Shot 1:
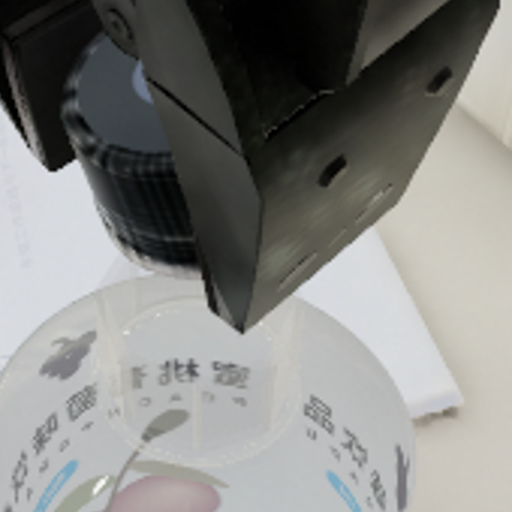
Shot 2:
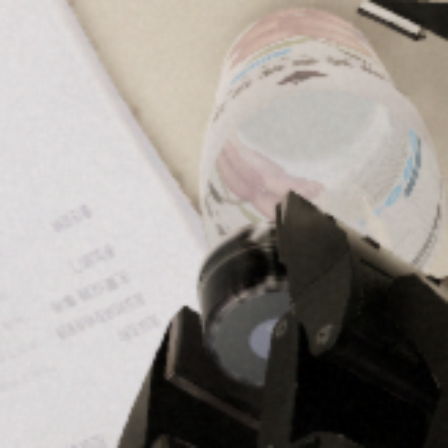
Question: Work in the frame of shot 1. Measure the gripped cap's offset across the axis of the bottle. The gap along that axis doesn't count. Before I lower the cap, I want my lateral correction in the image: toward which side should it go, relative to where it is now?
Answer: The left.
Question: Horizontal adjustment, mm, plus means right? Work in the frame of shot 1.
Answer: -2.3 mm
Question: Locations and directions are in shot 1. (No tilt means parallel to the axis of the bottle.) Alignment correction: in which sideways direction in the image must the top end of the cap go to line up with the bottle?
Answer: Right
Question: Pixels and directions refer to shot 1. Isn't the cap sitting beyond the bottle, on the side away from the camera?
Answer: Yes
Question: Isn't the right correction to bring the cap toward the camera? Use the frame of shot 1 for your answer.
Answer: Yes
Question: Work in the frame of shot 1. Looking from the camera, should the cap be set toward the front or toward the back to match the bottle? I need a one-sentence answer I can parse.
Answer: It should be set toward the front.
